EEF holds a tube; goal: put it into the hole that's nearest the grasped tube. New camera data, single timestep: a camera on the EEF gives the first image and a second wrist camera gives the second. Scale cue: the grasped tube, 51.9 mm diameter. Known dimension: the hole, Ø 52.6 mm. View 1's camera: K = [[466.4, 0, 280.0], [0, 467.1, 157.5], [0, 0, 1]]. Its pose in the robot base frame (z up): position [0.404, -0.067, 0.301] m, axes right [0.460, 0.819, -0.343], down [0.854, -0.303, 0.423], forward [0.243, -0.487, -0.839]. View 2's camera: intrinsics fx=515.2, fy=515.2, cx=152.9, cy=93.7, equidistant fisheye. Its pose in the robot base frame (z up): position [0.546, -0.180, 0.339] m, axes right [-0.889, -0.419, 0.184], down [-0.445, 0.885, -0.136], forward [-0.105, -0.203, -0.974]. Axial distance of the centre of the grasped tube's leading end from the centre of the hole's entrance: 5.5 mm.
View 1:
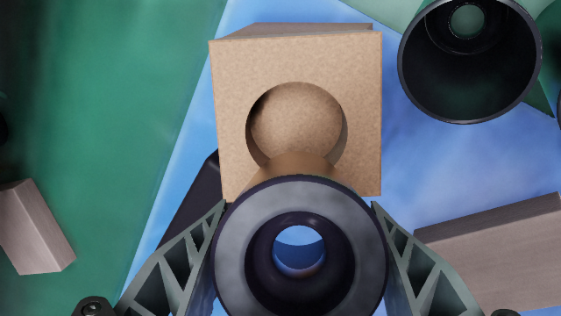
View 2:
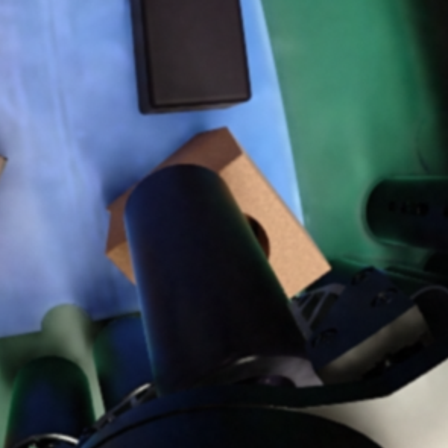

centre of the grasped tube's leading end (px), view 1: (297, 200)
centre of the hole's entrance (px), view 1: (296, 133)
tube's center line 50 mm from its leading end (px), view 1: (298, 220)
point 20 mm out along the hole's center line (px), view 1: (296, 143)
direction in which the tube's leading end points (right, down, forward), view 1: [0.03, -0.08, 1.00]
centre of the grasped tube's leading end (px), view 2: (178, 211)
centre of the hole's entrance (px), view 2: (218, 255)
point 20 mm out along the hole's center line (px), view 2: (224, 276)
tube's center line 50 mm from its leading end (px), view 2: (203, 280)
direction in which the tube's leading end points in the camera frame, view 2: [-0.15, -0.35, 0.92]
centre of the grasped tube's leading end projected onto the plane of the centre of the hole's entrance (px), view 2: (178, 206)
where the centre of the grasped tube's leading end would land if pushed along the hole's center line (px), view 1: (297, 196)
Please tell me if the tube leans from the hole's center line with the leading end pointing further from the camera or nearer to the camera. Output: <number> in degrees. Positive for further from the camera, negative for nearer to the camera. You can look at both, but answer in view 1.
+12
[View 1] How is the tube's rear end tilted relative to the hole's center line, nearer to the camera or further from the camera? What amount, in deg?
nearer, 12 degrees
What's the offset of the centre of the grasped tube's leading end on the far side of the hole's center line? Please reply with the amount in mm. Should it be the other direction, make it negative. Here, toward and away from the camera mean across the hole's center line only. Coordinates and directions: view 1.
+35
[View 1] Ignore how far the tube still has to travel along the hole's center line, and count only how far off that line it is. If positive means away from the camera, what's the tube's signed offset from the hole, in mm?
+35 mm
